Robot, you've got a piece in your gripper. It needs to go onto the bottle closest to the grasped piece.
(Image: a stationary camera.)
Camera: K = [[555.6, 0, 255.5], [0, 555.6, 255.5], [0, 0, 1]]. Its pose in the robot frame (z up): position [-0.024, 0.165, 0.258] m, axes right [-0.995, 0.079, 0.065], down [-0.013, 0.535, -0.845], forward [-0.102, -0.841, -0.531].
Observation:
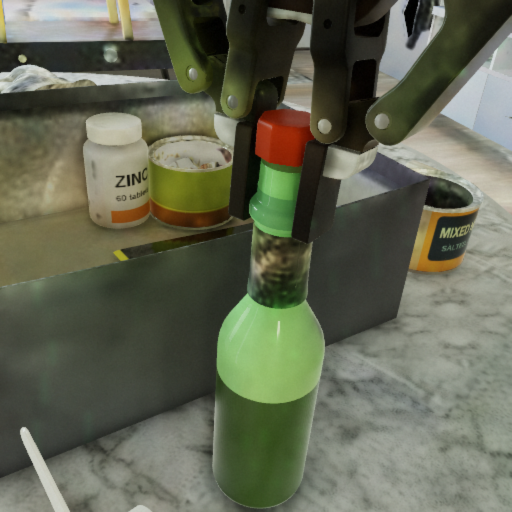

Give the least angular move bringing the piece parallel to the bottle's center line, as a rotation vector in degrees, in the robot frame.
[-1, 0, 0]

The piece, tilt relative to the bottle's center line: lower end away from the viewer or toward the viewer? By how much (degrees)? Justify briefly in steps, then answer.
Lower end at [287, 154]
10 mm back along its center line: [290, 127]
If it were straight, that would be at [290, 127]
The difference has a component of 0.2 px away from the viewer
At about 0.93 px/mm, that's 0.2 / 0.93 = 0.2 mm
Its rear end leans asin(0.2 / 10) = 1° that way, so its lower end points toward the viewer
Answer: toward, 1°

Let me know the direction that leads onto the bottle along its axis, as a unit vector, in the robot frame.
[0.00, 0.00, -1.00]

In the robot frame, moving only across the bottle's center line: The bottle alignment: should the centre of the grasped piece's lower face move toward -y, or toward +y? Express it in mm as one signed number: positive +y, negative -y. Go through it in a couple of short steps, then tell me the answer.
Move to the right ≈ 1.1 mm, along [-0.99, 0.17, 0.00]
Move away from the viewer ≈ 1.4 mm, along [-0.17, -0.99, 0.00]
y: 1.1 × 0.17 + 1.4 × -0.99 = -1.2 mm
Answer: -1.2

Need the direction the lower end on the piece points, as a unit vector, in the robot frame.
[0.00, 0.02, -1.00]

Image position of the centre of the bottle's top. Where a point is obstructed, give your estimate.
[290, 161]

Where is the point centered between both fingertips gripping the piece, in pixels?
[280, 221]

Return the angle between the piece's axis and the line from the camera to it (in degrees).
70°

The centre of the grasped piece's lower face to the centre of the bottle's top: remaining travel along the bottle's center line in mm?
3.2 mm

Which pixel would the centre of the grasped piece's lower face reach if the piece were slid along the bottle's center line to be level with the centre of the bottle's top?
[287, 162]

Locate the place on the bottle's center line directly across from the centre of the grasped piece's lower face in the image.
[291, 152]
